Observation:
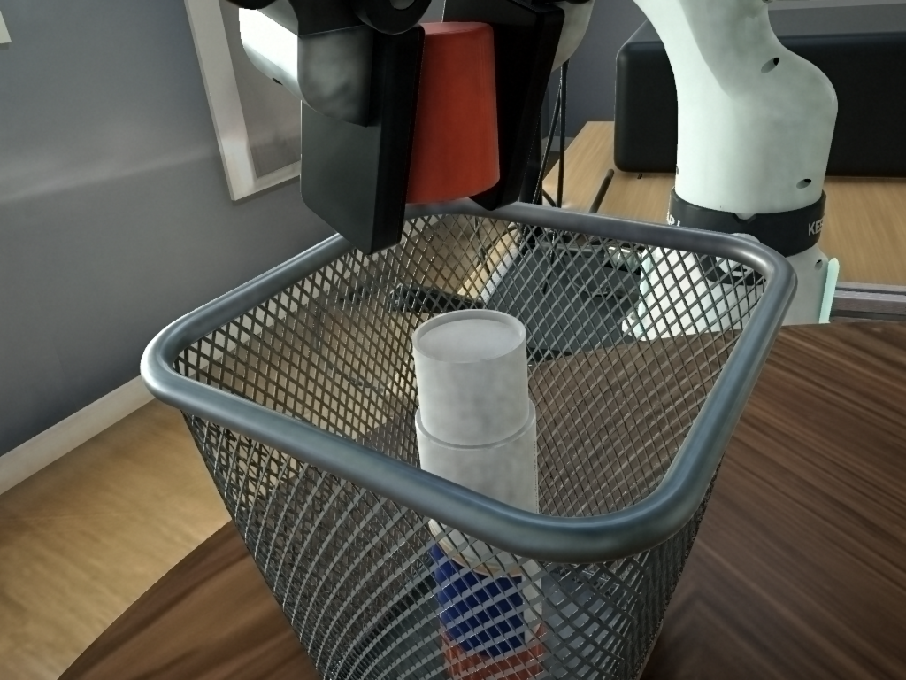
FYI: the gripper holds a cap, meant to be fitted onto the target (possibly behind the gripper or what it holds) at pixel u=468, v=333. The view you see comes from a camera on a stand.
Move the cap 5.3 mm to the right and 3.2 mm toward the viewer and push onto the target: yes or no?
Yes. It's already straight, so go ahead.
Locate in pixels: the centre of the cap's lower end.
[427, 182]
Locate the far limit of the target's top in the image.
[465, 308]
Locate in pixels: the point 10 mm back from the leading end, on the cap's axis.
[422, 127]
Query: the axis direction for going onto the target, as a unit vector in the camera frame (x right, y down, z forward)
[0.08, 0.88, 0.48]
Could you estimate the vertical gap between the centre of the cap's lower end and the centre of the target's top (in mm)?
30.7
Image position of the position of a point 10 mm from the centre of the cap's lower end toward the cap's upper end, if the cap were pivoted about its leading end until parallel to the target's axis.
[421, 127]
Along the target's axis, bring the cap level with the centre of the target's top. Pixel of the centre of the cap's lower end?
[442, 329]
